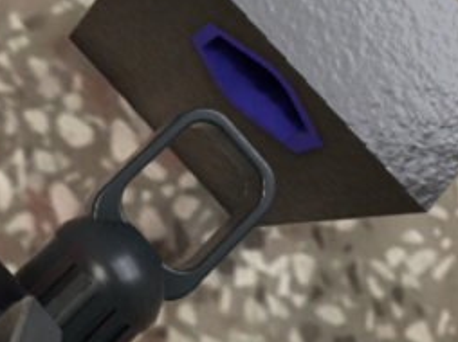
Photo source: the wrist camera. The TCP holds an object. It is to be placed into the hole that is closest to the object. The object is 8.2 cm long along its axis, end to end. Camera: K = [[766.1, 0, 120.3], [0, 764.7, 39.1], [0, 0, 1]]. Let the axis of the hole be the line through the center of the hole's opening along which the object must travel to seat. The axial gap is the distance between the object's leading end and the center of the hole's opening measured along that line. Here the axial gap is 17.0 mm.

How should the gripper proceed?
Tilt the object's rear end 4° nearer to the camera, pivoting on its leading end. Shift the object 6.1 mm to the left and 10.6 mm further from the camera. Then guide it straight in.
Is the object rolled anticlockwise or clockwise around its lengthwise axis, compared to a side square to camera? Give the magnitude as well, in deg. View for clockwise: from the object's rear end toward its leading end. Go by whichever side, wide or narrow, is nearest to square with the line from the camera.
clockwise, 11°
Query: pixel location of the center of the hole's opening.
[254, 89]
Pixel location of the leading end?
[240, 142]
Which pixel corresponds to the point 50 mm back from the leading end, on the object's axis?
[73, 306]
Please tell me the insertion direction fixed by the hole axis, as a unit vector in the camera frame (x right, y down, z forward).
[0.69, -0.62, 0.37]
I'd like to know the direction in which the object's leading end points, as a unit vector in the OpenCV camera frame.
[0.72, -0.62, 0.30]
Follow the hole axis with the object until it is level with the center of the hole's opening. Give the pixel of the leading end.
[287, 92]
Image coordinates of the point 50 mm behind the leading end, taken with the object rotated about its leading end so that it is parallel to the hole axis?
[79, 311]
